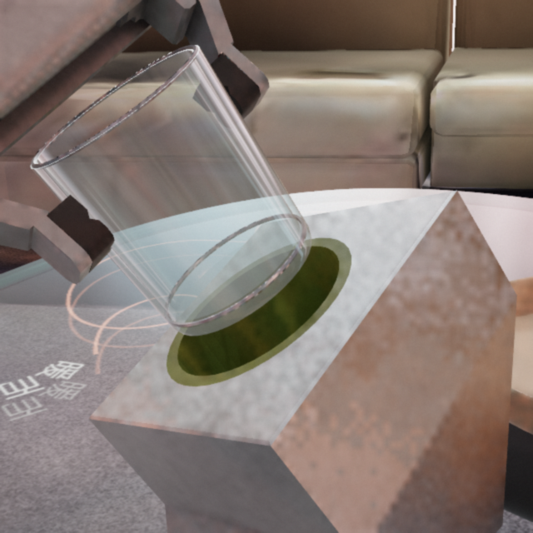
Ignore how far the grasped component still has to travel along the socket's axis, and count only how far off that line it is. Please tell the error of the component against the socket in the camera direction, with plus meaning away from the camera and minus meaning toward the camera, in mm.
+5.4 mm

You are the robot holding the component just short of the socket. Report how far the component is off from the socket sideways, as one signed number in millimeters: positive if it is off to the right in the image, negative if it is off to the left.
+1.7 mm

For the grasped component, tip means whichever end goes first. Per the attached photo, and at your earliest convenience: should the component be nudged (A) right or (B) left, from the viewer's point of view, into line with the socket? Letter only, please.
B
